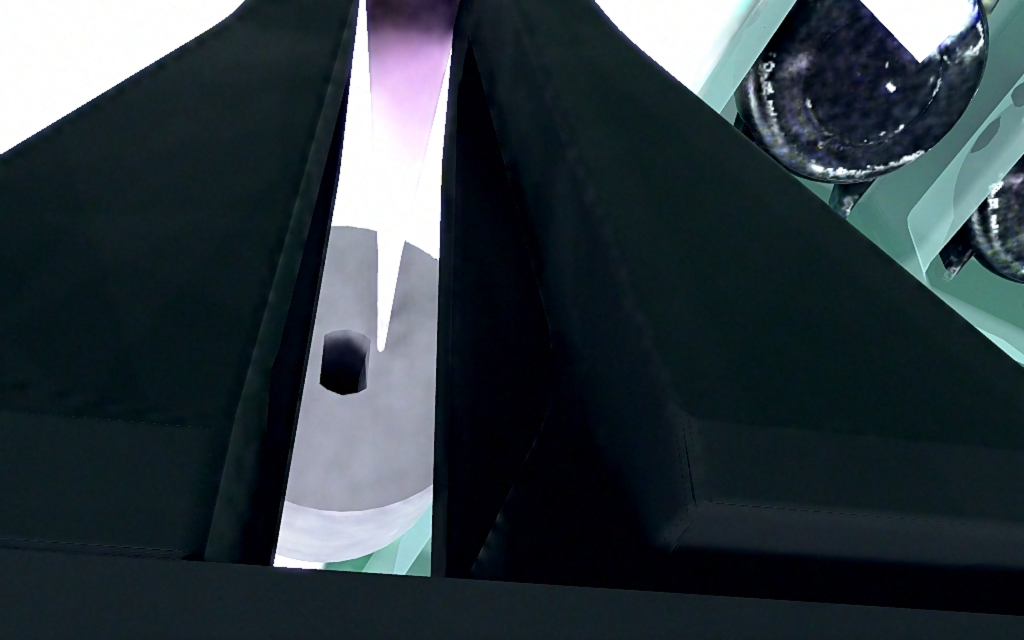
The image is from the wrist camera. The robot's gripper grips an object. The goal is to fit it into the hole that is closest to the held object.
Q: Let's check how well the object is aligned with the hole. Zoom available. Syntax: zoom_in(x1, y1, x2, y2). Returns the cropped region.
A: zoom_in(310, 190, 530, 410)
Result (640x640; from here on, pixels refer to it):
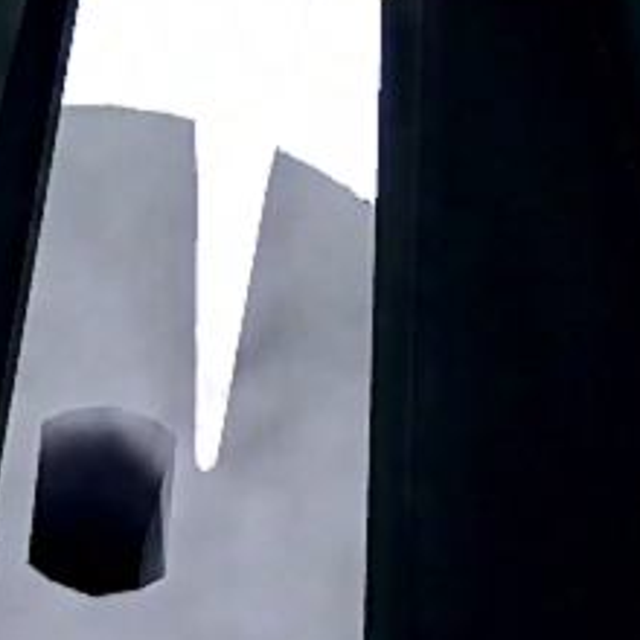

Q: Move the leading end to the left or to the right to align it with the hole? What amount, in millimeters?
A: left, 3.9 mm

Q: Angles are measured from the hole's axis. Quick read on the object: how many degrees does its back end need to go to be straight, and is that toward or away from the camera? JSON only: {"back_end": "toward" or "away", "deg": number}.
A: {"back_end": "toward", "deg": 11.8}

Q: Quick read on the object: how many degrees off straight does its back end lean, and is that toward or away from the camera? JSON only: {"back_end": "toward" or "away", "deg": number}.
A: {"back_end": "away", "deg": 11.8}

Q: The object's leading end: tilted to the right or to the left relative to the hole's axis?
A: right

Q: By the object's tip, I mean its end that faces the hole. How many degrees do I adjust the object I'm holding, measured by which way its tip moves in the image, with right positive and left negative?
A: -6.8°

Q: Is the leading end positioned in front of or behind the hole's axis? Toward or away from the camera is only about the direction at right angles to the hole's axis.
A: behind

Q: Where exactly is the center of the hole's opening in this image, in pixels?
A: (103, 500)

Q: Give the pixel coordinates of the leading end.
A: (208, 421)

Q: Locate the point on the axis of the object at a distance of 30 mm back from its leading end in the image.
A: (245, 29)

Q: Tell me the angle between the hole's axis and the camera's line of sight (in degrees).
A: 19.7 degrees

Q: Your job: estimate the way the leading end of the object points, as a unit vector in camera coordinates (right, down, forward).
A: [-0.15, 0.57, 0.81]

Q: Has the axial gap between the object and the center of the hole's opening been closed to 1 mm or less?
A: yes

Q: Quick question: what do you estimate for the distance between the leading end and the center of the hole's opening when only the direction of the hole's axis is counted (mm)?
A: 0.9 mm

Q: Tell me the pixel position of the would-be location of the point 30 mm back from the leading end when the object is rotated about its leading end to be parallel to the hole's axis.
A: (292, 168)

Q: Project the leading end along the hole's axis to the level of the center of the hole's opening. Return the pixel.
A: (206, 427)

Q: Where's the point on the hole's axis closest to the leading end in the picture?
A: (104, 494)
